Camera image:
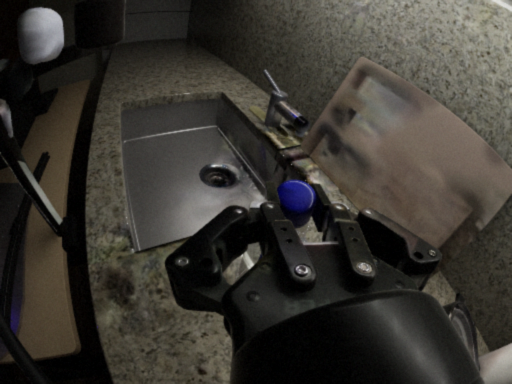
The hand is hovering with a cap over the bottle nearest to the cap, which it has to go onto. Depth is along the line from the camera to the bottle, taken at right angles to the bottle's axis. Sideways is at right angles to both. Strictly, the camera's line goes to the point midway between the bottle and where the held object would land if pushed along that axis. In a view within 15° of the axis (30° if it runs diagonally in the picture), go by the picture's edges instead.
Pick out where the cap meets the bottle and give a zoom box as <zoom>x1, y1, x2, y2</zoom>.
<zoom>230, 170, 330, 270</zoom>
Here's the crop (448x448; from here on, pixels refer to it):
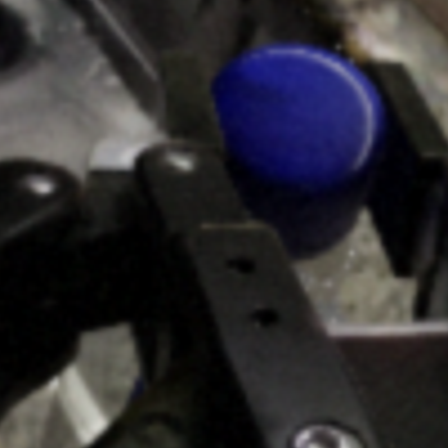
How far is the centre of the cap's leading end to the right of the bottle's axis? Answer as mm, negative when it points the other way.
-6.7
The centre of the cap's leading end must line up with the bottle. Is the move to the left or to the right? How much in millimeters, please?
Right, 6.7 mm
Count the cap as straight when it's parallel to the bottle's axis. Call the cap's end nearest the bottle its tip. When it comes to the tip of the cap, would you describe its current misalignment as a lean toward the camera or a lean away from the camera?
Away
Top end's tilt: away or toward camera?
toward
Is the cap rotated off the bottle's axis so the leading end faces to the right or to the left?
Right
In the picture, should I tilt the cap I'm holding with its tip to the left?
Yes
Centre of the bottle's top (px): (294, 234)
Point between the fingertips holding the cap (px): (275, 109)
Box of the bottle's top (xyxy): [230, 181, 356, 291]
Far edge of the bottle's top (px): (316, 191)
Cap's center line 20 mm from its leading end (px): (295, 120)
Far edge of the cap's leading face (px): (310, 122)
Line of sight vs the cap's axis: 32°
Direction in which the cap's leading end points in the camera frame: [0.00, 0.59, 0.81]
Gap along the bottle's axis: 13.1 mm
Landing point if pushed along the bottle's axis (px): (256, 230)
